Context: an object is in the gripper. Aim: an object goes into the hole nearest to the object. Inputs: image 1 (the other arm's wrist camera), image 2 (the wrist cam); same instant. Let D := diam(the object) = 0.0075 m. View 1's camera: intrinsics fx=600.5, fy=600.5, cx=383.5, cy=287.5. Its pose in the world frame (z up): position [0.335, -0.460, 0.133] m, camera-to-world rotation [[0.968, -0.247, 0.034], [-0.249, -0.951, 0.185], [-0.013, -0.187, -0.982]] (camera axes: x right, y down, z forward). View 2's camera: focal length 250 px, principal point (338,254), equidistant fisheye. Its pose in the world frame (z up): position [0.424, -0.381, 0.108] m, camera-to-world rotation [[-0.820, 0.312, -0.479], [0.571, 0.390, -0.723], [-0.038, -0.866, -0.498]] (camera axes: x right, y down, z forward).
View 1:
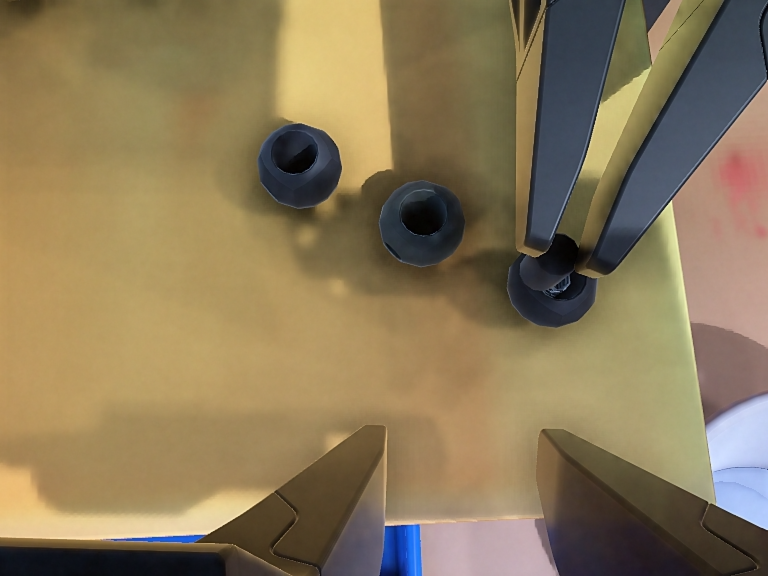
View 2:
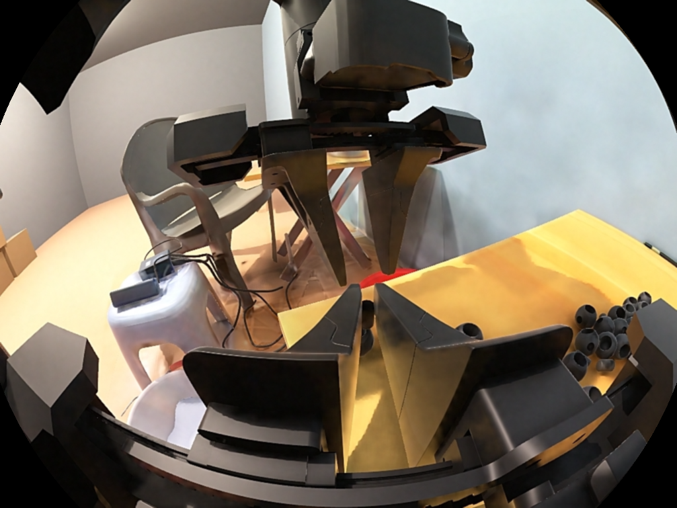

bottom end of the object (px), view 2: (365,323)
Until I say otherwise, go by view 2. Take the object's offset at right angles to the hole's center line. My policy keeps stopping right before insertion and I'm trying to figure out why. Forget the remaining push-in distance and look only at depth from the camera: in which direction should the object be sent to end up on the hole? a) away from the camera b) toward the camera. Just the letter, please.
b
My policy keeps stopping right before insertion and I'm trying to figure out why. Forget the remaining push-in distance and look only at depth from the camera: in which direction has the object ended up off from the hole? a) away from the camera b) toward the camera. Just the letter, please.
a
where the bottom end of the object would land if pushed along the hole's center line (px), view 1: (535,274)
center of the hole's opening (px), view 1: (561,276)
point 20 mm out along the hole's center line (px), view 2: (356,298)
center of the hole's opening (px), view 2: (356,330)
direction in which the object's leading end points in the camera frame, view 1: [0.00, 0.22, 0.98]
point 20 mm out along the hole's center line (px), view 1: (595,250)
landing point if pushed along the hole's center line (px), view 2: (365,327)
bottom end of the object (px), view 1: (539,271)
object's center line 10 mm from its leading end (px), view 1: (553,257)
